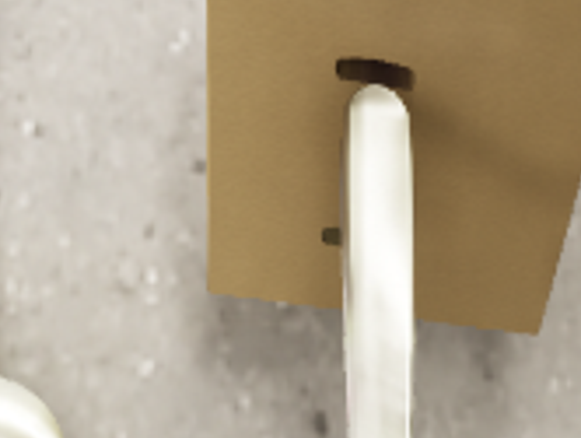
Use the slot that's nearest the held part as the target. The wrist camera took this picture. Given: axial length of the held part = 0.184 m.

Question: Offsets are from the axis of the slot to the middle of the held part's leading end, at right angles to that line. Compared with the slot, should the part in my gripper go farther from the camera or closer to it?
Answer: It should go closer to the camera.
